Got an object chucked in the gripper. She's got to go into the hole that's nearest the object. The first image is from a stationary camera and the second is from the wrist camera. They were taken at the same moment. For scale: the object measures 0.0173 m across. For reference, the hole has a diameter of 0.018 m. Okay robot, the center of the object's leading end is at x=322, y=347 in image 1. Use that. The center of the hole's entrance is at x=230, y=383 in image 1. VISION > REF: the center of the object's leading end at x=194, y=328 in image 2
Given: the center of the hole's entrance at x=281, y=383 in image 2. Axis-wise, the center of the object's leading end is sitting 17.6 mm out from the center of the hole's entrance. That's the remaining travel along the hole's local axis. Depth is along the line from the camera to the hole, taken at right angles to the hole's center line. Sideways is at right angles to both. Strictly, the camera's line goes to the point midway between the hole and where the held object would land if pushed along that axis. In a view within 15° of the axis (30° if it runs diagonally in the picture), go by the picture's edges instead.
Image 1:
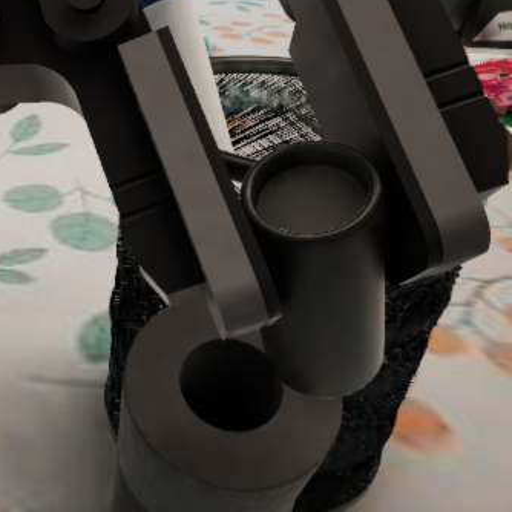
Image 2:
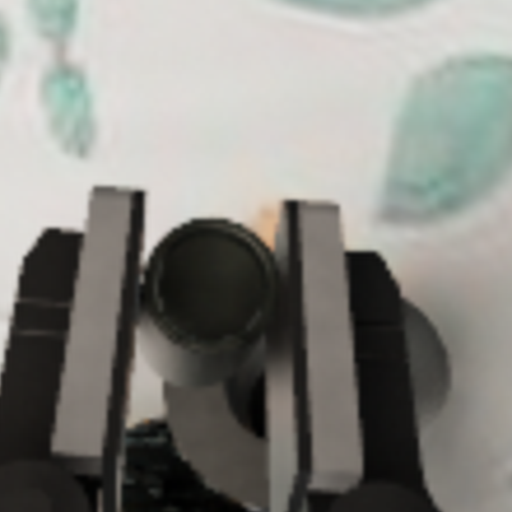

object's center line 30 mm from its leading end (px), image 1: x=312, y=234
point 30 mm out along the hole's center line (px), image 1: x=261, y=293
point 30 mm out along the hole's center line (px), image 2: x=250, y=342
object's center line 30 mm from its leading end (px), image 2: x=207, y=296
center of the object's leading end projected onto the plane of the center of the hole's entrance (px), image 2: x=217, y=353
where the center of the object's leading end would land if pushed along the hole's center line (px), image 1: x=297, y=395

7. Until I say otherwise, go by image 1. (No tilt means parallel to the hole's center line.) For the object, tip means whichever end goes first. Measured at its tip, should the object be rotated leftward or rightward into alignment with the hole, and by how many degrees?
Leftward, 14°

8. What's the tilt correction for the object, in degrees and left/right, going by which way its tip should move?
14° left

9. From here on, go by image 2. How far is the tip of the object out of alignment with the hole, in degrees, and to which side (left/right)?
15 degrees, left

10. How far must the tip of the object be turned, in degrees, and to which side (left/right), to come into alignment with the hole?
15 degrees, right
